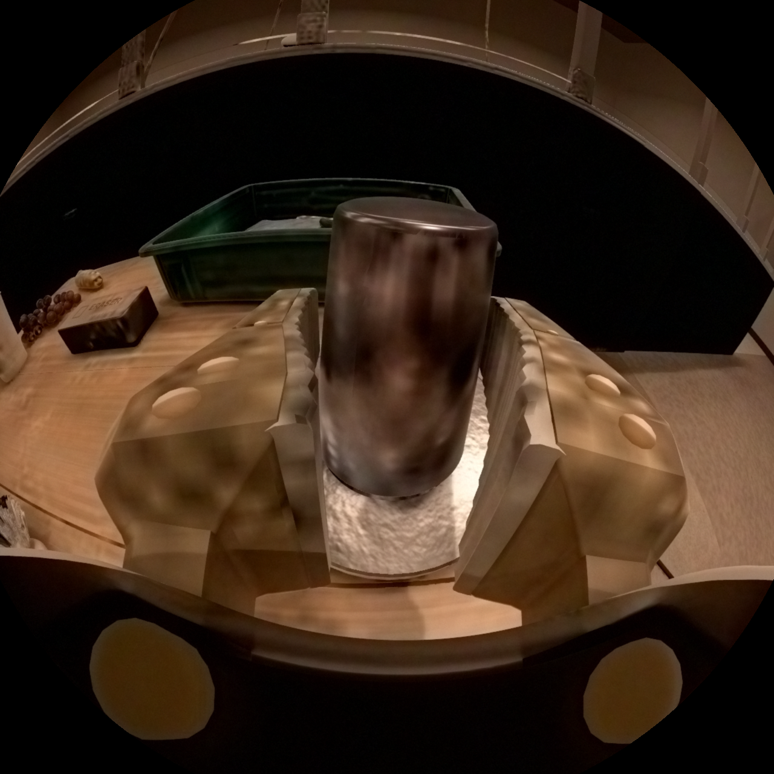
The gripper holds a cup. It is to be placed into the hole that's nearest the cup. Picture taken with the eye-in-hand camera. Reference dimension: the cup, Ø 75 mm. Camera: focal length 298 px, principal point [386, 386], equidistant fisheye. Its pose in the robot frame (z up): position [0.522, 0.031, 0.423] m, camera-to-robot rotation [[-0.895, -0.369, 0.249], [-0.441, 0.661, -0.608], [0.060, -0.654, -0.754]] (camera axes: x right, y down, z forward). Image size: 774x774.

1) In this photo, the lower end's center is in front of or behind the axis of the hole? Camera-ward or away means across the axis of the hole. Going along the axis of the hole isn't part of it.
in front
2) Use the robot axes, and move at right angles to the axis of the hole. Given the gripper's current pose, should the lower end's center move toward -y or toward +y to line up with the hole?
-y
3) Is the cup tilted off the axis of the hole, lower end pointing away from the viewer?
no
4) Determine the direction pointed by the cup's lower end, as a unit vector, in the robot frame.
[-0.03, 0.09, -1.00]
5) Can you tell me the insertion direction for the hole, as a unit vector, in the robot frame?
[0.00, 0.00, -1.00]
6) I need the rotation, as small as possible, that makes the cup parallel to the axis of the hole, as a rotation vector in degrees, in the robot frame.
[-5, -2, 0]
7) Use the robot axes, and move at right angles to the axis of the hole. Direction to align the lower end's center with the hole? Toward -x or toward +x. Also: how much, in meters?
0.0016 m +x
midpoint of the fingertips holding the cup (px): [400, 324]
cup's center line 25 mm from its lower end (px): [395, 394]
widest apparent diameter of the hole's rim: 141 px
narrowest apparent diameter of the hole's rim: 119 px
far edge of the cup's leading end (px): [397, 379]
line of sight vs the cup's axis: 38 deg
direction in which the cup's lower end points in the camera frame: [-0.07, 0.72, 0.69]
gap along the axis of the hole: 0.0103 m
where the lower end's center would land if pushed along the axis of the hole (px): [389, 440]
